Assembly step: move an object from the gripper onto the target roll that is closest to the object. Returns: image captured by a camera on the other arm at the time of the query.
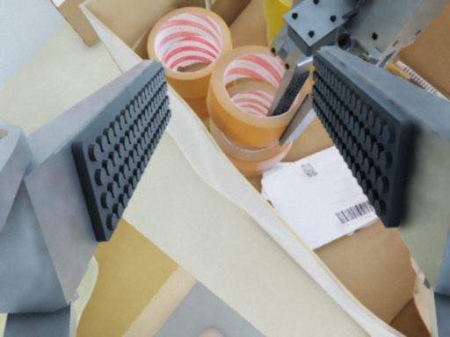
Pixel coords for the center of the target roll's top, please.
(252, 120)
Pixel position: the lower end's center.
(253, 105)
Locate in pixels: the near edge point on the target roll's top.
(252, 162)
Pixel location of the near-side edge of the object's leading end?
(255, 146)
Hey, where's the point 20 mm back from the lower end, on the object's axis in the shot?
(258, 94)
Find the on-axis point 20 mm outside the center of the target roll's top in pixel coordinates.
(252, 113)
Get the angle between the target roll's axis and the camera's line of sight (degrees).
23
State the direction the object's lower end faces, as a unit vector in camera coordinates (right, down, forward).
[-0.16, 0.43, 0.89]
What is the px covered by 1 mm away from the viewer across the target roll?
0.8
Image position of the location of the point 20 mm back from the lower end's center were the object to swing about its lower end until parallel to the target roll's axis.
(253, 96)
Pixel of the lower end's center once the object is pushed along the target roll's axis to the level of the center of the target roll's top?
(253, 120)
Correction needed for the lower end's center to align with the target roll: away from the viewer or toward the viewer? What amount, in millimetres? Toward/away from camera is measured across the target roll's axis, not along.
0.1 mm toward
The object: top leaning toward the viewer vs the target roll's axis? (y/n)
No
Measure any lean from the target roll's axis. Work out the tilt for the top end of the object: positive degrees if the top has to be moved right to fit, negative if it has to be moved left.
-13°
